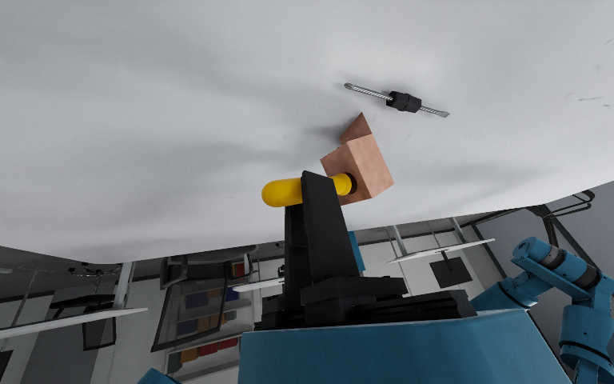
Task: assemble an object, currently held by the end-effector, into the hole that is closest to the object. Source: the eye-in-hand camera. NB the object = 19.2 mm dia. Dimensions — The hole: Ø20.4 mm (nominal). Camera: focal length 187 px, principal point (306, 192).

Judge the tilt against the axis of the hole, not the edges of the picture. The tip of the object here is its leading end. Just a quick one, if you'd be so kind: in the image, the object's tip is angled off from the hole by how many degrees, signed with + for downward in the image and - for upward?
+12°

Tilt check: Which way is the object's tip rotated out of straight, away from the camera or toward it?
The tip is rotated 8° away from the camera.

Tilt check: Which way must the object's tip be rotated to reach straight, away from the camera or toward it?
The tip must be rotated 8° toward the camera.

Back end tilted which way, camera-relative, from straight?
Toward the camera.

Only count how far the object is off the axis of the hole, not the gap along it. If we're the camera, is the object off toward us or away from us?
away from us
